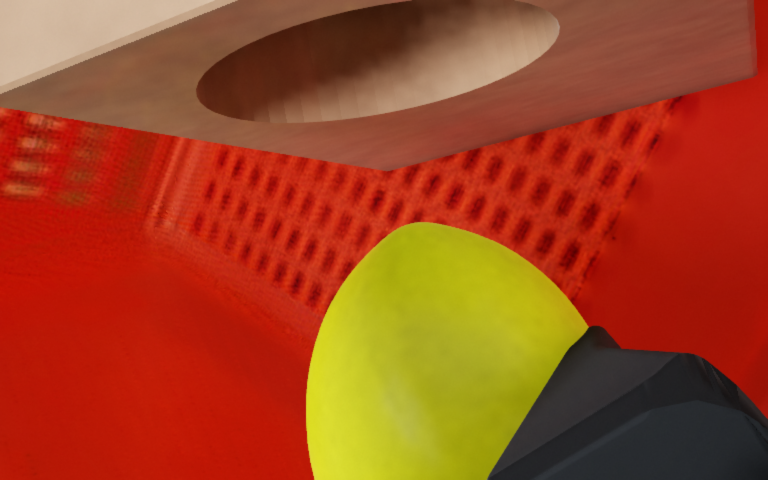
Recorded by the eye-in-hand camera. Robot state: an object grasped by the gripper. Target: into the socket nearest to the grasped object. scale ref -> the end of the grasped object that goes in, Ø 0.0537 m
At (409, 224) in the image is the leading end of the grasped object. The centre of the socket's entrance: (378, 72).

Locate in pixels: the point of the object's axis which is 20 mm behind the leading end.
(439, 336)
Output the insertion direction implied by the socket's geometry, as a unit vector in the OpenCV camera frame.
[-0.18, -0.98, 0.08]
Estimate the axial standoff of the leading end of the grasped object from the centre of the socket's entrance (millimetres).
24.7 mm
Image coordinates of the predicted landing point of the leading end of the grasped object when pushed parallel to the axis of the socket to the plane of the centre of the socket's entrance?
(383, 79)
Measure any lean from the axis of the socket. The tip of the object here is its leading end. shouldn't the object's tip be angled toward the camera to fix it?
no
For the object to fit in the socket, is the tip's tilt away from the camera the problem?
No
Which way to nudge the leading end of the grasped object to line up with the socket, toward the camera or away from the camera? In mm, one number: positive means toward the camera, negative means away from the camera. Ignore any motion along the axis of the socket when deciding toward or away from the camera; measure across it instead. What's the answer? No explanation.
5.0
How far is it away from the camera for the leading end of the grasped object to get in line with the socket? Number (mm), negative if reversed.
-5.0
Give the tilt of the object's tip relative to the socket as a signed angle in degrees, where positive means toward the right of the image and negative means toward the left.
-4°
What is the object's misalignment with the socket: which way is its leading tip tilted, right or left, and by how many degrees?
Left, 4 degrees
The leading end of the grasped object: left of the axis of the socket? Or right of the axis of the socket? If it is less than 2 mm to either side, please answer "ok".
ok
